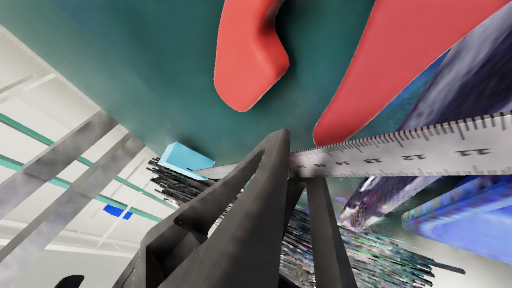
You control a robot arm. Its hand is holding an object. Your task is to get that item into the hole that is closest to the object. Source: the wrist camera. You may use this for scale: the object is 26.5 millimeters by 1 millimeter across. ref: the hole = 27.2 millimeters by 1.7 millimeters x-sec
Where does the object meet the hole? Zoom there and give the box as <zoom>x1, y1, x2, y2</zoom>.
<zoom>140, 130, 250, 240</zoom>
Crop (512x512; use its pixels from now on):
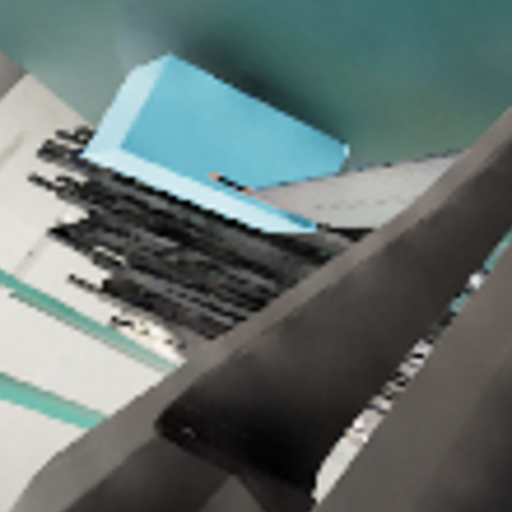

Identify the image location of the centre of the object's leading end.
[286, 209]

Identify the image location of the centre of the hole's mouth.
[253, 193]

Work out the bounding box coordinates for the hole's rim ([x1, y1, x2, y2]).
[215, 175, 288, 210]

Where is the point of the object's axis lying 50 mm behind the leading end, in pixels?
[346, 203]

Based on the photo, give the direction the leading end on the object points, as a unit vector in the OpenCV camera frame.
[-0.57, 0.18, 0.80]

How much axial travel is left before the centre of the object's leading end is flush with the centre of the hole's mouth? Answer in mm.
Can't tell exactly at this size: probably 34 to 63 mm. A closer look would help.

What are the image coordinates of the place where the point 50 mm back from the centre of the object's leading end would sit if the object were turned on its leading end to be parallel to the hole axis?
[379, 207]

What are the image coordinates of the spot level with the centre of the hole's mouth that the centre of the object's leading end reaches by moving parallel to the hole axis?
[229, 209]

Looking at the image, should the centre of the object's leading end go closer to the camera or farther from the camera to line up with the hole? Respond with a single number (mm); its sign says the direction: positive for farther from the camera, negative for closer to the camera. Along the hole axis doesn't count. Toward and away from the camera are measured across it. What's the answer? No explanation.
7.9

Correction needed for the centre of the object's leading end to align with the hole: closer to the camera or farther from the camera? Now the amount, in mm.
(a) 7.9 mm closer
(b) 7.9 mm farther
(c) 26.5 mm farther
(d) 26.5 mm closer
b

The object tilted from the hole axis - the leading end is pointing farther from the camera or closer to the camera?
Farther

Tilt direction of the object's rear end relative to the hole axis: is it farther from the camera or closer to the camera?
Closer
